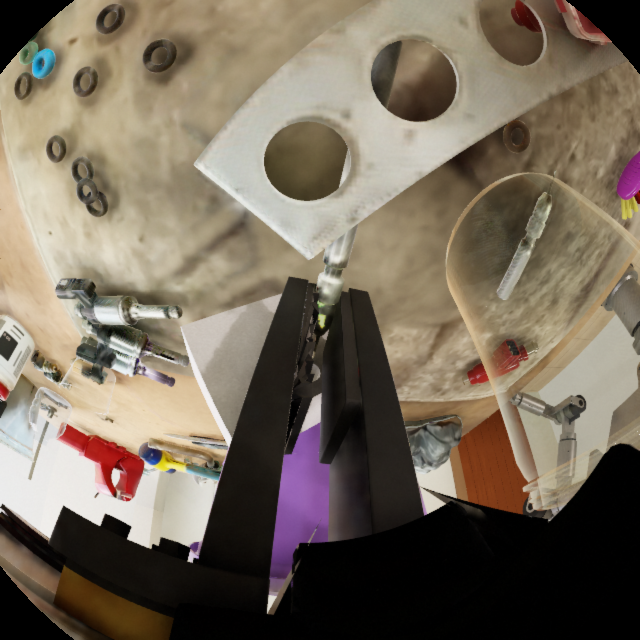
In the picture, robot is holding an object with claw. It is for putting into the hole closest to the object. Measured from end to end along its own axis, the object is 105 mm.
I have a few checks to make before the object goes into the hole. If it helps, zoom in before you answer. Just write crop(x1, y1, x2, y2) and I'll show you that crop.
crop(240, 280, 370, 410)
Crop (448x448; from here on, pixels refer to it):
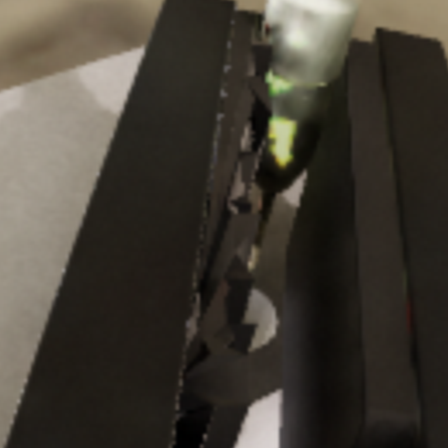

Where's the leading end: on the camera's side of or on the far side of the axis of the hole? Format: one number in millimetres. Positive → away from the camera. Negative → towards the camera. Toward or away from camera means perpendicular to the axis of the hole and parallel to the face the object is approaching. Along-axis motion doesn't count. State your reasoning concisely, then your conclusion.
Leading end at (250, 270), hole at (239, 316)
Gap along the axis ≈ 2.2 mm
Pushed straight in, it lands at (246, 282)
Its miss has a component of 35.3 px away from the camera
Scale that way ≈ 7.68 px/mm
Offset = 35.3 / 7.68 = 4.6 mm
Answer: 4.6

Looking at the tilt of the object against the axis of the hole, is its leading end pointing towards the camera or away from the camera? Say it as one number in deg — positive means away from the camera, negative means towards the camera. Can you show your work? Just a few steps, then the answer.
If it were straight, the object would be seen about 37° from end-on
It's seen about 49° from end-on
Its tail end leans 49 - 37 = 12° away from the camera, so its leading end points towards the camera
Answer: -12

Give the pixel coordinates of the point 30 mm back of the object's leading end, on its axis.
(311, 19)

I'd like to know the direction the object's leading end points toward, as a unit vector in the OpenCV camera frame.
[-0.19, 0.82, 0.54]

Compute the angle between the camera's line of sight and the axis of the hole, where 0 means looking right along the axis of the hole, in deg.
34°

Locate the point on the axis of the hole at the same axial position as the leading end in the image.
(242, 305)
